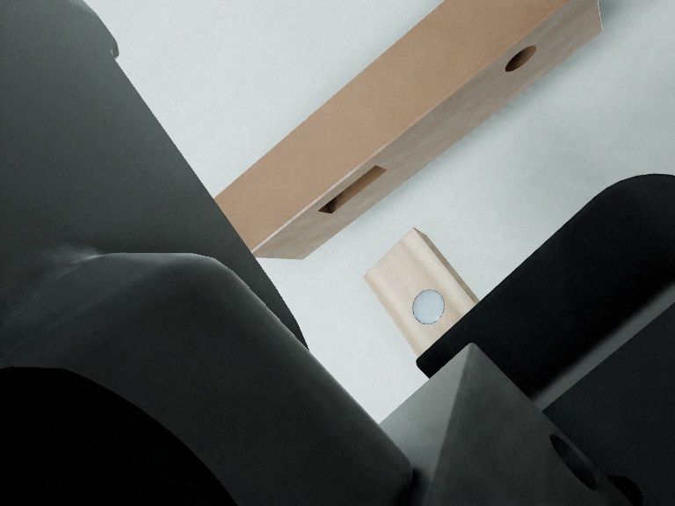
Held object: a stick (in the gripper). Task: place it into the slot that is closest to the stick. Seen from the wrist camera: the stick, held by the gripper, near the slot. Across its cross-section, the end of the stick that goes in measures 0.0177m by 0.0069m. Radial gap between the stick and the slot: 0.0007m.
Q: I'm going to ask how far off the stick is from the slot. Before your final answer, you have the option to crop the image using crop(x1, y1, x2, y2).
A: crop(230, 120, 500, 390)
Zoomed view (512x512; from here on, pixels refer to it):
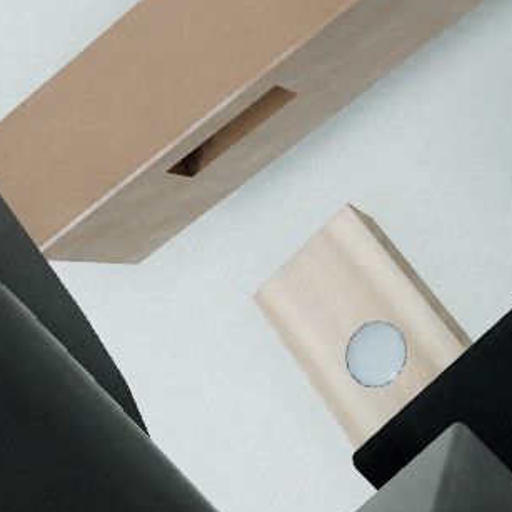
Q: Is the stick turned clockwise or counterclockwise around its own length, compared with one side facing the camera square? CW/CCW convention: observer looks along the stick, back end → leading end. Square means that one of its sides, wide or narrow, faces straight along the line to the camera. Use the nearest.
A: counterclockwise
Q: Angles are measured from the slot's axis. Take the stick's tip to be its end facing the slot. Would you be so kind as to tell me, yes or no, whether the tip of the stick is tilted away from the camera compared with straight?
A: Yes
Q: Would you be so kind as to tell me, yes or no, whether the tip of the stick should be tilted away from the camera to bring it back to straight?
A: No
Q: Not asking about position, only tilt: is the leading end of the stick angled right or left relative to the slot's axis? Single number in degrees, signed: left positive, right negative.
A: 4.1
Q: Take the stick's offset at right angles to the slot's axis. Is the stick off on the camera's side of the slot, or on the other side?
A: the camera's side
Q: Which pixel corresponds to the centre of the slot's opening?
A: [232, 133]
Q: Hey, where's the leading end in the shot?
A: [310, 257]
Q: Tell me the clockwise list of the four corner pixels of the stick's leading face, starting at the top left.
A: [248, 297], [347, 201], [372, 216], [276, 309]
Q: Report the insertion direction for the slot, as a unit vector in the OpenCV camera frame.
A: [-0.50, -0.82, 0.26]
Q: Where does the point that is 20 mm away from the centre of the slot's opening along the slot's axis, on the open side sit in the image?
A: [310, 256]
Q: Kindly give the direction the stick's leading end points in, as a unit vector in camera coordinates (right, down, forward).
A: [-0.47, -0.68, 0.56]
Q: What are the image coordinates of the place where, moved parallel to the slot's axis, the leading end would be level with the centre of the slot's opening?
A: [229, 129]
